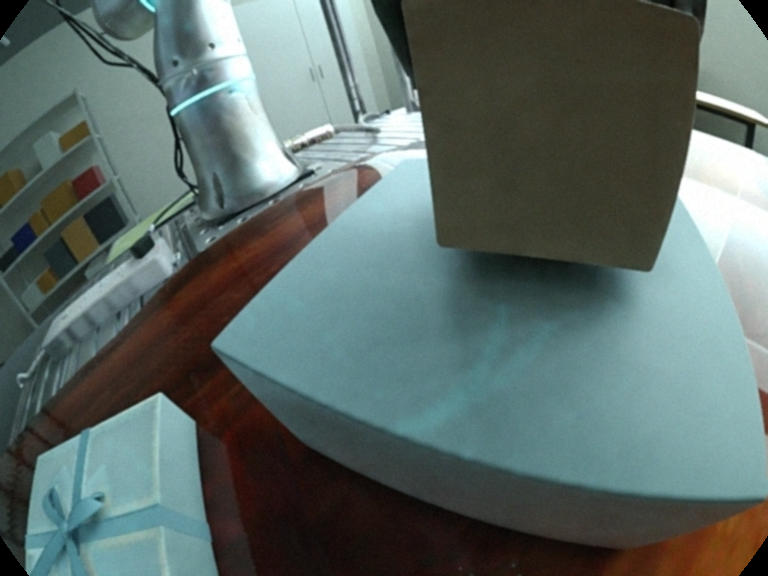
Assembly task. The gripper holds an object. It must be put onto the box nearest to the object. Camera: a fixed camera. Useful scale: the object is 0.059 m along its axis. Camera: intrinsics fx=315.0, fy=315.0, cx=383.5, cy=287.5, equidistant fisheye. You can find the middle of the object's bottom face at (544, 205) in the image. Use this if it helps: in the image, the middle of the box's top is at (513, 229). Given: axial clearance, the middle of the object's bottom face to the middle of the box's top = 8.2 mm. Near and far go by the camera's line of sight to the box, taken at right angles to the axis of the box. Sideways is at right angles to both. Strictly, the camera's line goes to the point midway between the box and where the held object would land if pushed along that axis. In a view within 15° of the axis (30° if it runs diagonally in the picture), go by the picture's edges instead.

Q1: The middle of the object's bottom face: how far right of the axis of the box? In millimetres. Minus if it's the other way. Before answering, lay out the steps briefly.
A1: Bottom at (544, 205), box at (513, 229)
Gap along the axis ≈ 8.2 mm
Pushed straight on, it lands at (543, 228)
Its miss has a component of 29.6 px right
Scale that way ≈ 3.03 px/mm
Offset = 29.6 / 3.03 = 9.8 mm
=> 9.8
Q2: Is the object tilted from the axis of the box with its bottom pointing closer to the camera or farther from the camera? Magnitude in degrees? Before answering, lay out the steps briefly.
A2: If it were straight, the object would be seen about 63° from end-on
It's seen about 63° from end-on
Its top leans 63 - 63 = 0°
=> 0°
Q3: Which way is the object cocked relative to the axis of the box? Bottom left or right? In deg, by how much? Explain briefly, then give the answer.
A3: Bottom at (544, 205)
50 mm back along its center line: (546, 36)
If it were straight, that would be at (534, 36)
The difference has a component of 12.0 px right
At about 3.85 px/mm, that's 12.0 / 3.85 = 3.1 mm
Its top leans asin(3.1 / 50) = 4° that way, so its bottom points left
=> Left, 4°
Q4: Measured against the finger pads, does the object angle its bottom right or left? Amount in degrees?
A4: 0°
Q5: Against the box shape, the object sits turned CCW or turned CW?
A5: CCW
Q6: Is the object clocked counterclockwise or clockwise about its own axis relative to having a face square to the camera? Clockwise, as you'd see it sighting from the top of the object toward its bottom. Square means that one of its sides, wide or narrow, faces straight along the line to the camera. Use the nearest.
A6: Counterclockwise
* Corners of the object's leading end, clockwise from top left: (468, 167), (609, 180), (652, 276), (435, 249)
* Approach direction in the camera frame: [0.23, 0.75, 0.62]
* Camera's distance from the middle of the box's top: 10.4 cm
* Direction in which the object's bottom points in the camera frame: [0.18, 0.73, 0.66]
